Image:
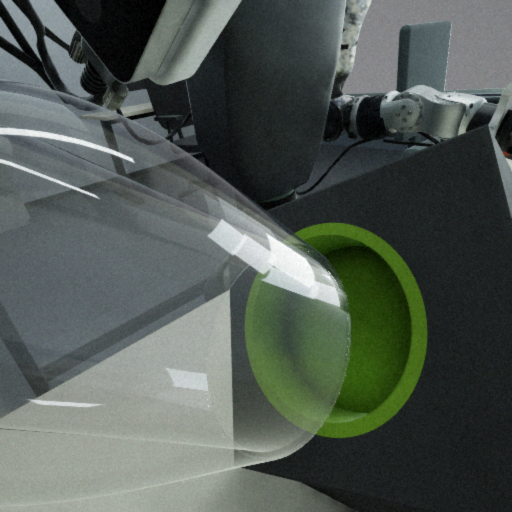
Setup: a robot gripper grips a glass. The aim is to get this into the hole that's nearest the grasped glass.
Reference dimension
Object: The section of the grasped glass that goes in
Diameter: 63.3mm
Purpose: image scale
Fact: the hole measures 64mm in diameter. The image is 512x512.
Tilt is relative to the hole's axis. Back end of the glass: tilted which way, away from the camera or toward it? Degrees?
Away from the camera, 7°
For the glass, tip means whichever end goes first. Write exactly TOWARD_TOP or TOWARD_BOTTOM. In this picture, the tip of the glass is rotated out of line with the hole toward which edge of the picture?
TOWARD_BOTTOM
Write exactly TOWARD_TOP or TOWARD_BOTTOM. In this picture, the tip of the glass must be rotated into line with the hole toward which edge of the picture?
TOWARD_TOP
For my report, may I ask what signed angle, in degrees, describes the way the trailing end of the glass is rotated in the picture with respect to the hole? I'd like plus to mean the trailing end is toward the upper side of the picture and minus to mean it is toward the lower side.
+11°
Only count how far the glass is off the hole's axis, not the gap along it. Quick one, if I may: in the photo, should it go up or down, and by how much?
Up, 5.7 mm
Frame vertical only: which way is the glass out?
Toward the bottom
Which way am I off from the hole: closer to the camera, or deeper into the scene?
Closer to the camera.
